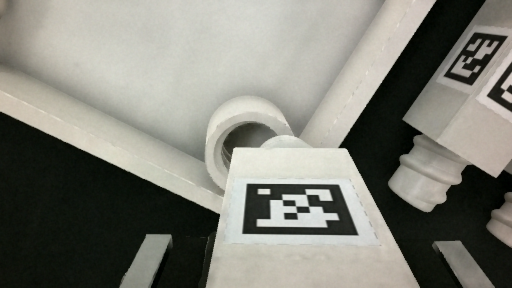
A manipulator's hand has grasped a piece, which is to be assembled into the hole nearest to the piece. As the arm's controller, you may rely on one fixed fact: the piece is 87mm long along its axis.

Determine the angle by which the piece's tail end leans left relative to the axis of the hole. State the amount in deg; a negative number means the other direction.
+6
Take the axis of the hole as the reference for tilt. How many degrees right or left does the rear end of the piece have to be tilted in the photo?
6° right.
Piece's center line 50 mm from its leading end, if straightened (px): (316, 246)
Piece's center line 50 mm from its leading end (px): (294, 250)
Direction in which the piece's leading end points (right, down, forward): [0.02, -0.34, 0.94]
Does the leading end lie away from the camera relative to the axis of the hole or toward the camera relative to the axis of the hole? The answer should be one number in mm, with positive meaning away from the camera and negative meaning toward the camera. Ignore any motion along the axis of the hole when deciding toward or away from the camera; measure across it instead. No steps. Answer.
+4
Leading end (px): (284, 162)
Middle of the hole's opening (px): (249, 154)
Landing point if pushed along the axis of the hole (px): (282, 156)
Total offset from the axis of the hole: 11 mm
